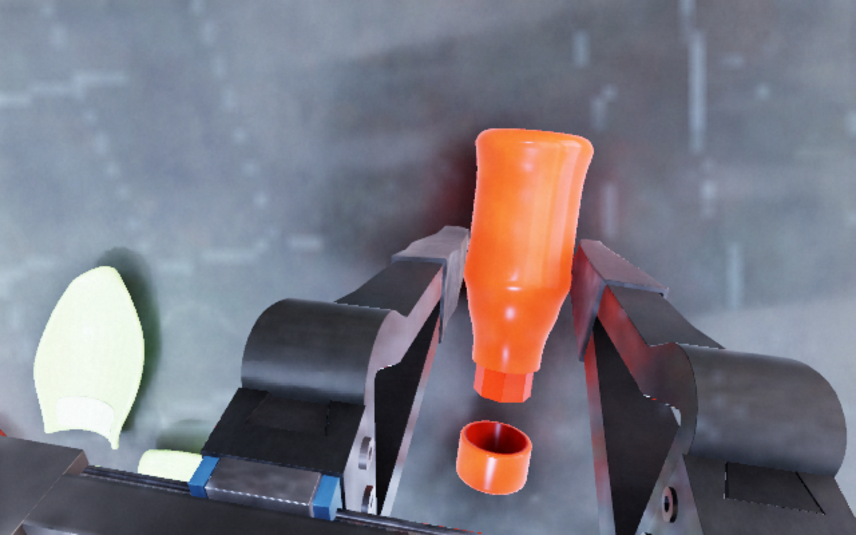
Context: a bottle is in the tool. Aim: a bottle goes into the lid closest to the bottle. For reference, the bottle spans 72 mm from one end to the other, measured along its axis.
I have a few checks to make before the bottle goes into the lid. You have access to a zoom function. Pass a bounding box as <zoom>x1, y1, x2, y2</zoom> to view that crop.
<zoom>330, 205, 660, 535</zoom>
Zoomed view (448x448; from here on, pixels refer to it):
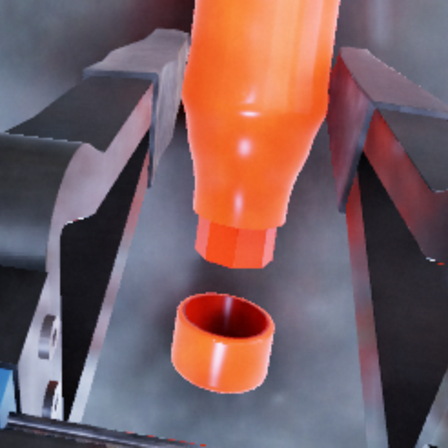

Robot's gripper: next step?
Shift the bottle 2.1 mm to the near side. Then slide it straight in.

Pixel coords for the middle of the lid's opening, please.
(225, 315)

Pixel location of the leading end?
(233, 254)

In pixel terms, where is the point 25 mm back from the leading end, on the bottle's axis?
(248, 138)

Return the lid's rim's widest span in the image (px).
83

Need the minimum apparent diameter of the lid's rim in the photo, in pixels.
39

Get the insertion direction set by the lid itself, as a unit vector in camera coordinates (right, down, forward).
[-0.12, 0.97, 0.20]

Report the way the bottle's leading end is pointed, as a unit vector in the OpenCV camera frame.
[-0.10, 0.98, 0.17]

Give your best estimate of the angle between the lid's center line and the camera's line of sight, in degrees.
62.5

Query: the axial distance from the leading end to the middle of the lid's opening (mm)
12.9

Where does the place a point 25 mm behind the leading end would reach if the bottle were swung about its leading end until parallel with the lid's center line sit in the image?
(251, 139)

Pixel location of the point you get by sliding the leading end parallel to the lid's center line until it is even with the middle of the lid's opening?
(224, 310)

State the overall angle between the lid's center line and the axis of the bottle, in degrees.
2.2
